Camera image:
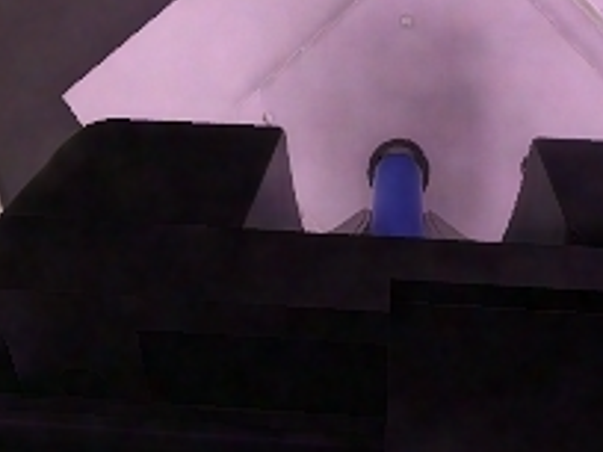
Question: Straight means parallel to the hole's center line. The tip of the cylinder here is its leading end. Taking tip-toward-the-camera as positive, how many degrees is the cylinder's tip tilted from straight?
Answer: 11 degrees
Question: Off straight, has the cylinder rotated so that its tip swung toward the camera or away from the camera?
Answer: Toward the camera
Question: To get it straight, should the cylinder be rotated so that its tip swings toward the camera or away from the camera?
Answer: Away from the camera
